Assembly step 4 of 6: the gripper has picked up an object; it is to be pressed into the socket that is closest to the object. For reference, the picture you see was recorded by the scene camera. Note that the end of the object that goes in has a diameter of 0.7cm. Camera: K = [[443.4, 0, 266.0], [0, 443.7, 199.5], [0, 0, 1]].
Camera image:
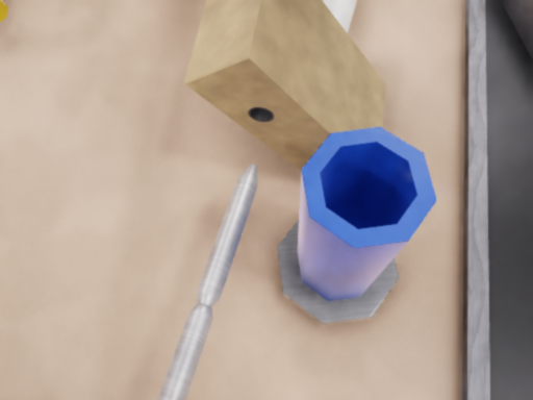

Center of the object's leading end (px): [253, 165]
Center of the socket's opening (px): [261, 114]
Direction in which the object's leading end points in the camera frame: [0.27, -0.86, 0.44]
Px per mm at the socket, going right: 3.0
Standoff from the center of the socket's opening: 17.6 mm
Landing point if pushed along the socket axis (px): [262, 120]

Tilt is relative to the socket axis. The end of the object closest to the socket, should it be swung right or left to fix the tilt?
It should be swung left.

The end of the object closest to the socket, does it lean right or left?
It leans right.

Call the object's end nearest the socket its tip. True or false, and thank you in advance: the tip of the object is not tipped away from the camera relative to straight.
False

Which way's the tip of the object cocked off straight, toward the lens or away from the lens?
Away

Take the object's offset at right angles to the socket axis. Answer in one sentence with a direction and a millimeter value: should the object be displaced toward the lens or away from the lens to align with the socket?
It should be displaced 3.4 mm toward the lens.

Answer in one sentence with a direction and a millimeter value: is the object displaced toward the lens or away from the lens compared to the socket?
It is displaced 3.4 mm away from the lens.
